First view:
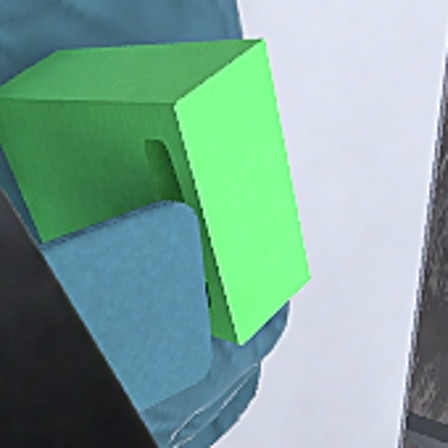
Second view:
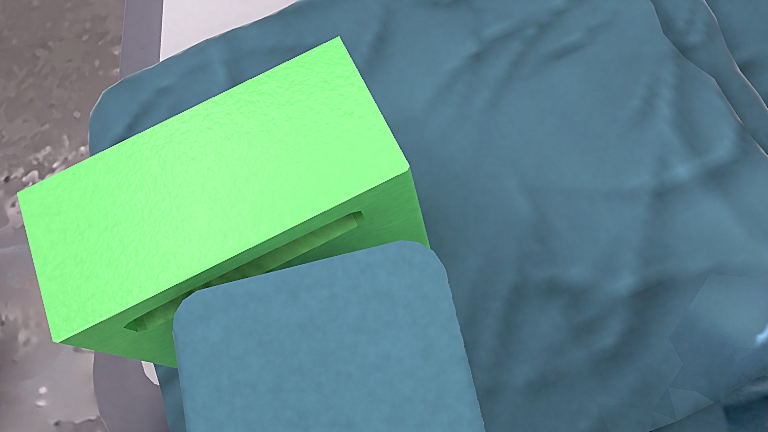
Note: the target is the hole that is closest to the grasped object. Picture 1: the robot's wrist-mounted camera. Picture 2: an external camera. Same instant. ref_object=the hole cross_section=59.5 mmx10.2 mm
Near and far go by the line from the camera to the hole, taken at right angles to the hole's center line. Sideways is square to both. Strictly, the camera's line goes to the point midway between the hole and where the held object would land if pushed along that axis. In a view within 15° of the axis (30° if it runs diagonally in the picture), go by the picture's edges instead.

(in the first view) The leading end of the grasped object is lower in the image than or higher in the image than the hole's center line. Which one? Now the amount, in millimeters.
17.1 mm lower
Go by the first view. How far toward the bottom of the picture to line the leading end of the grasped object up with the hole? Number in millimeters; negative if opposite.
-17.1
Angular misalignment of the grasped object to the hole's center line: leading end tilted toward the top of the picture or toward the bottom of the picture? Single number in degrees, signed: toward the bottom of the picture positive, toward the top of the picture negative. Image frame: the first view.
15
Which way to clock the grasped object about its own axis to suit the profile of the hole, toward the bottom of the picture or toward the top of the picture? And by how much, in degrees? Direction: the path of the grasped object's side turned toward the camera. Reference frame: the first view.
3 degrees down
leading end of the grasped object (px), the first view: (198,288)
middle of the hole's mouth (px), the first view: (180,228)
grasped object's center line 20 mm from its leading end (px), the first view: (144,311)
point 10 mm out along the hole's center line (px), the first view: (158,246)
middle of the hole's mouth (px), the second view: (247,271)
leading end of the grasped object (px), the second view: (301,267)
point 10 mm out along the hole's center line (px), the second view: (262,310)
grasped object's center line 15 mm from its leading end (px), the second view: (315,338)
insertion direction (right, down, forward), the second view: [-0.42, -0.83, 0.36]
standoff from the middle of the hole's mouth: 8.9 mm
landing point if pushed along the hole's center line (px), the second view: (286,231)
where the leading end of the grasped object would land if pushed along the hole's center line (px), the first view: (217,271)
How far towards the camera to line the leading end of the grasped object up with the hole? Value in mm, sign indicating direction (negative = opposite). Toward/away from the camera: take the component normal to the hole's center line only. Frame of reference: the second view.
-12.8
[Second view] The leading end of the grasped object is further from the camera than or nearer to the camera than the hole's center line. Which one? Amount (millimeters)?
12.8 mm nearer
